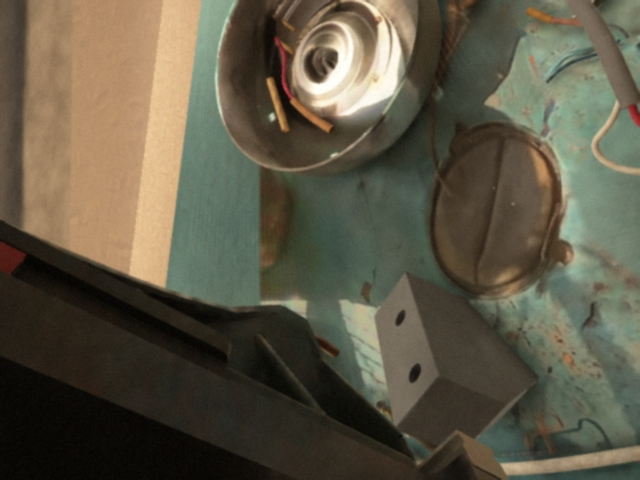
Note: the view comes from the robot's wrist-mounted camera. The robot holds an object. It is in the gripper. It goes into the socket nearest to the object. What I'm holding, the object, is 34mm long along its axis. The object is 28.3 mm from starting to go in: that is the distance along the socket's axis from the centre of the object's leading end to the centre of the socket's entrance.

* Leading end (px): (336, 353)
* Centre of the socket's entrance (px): (414, 373)
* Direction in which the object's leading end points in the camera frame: [0.75, 0.51, 0.42]
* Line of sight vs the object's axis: 56.6°
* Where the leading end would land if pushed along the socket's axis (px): (403, 380)
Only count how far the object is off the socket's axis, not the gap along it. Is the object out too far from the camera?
Yes
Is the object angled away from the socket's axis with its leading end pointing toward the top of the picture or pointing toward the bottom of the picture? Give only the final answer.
Down
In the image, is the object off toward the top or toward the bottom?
Bottom
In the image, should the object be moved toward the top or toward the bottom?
Top
